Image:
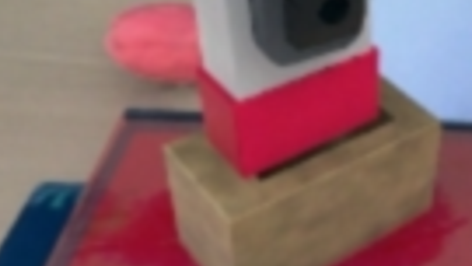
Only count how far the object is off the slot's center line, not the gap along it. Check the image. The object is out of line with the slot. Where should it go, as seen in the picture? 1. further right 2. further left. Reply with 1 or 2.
1

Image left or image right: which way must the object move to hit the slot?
Image right

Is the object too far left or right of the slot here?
left
